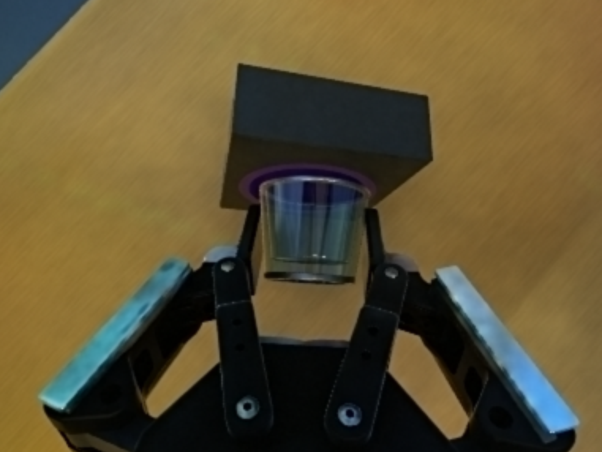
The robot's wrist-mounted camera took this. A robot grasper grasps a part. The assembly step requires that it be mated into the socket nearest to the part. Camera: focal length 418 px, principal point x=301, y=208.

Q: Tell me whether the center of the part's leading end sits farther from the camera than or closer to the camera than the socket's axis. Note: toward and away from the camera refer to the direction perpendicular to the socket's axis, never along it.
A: Closer
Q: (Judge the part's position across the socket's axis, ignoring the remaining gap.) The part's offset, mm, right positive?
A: 3.3 mm
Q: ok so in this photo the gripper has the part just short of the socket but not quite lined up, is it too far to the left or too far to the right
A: too far to the right
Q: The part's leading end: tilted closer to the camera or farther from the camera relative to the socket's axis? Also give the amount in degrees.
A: 7° closer
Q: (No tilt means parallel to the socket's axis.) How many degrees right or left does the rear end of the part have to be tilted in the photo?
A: 2° right.
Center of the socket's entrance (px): x=307, y=192
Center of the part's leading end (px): x=314, y=191
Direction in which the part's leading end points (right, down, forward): [0.06, -0.98, 0.20]
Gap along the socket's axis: 3.0 mm
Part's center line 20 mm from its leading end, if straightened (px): x=313, y=234
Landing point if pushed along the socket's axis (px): x=314, y=184
